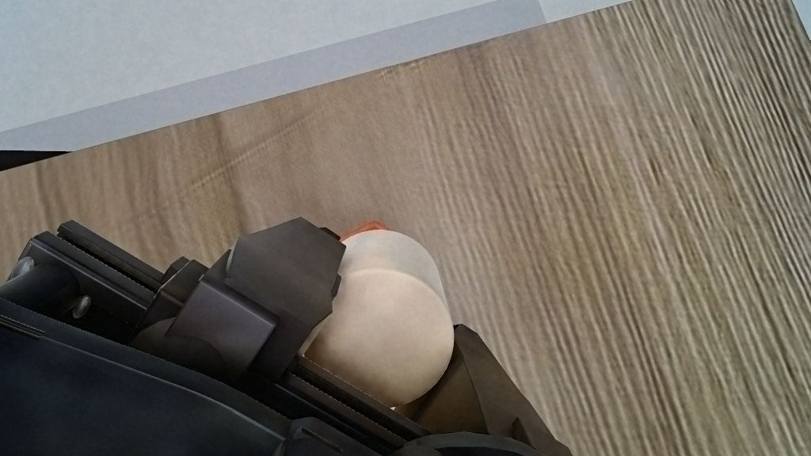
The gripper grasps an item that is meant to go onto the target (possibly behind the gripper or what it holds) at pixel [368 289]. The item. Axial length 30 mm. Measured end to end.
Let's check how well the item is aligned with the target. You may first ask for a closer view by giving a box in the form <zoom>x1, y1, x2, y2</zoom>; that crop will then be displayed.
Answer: <zoom>210, 140, 520, 450</zoom>
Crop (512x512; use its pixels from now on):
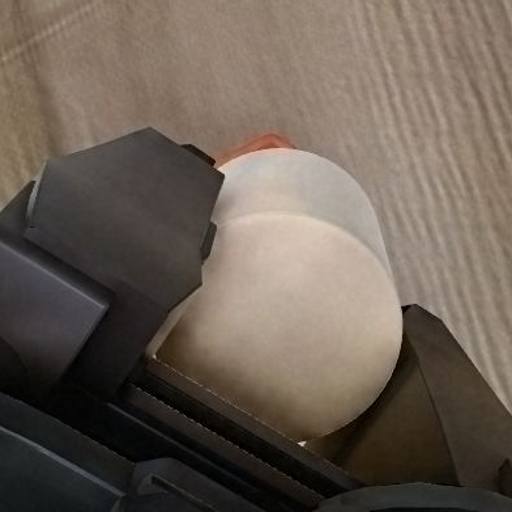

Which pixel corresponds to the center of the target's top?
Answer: x=261, y=246

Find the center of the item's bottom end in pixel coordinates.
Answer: x=279, y=244

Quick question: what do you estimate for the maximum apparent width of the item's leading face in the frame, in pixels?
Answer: 201 px

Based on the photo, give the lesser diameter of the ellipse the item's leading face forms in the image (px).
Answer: 189 px

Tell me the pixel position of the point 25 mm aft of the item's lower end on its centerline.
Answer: x=281, y=316

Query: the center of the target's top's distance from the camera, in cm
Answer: 17.8 cm

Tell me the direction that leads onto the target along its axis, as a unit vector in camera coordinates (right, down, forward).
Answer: [-0.03, 0.18, 0.98]

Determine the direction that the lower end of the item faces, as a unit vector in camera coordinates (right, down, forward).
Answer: [-0.05, -0.24, 0.97]

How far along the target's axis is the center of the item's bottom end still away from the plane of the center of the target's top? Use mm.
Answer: Can't tell exactly from nearly end-on: probably 27 to 46 mm. A side view would settle it.

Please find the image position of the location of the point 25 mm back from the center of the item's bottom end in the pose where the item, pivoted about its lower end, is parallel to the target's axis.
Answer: x=276, y=227

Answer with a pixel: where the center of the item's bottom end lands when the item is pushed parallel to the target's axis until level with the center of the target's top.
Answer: x=282, y=261

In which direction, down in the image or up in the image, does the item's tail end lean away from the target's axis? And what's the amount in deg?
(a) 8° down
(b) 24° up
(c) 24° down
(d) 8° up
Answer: c

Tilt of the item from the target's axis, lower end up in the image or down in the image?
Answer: Up

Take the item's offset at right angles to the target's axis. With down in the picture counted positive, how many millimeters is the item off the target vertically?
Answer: 3 mm

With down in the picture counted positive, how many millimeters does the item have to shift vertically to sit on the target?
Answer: -3 mm

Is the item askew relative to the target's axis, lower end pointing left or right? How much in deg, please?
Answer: Left, 1°
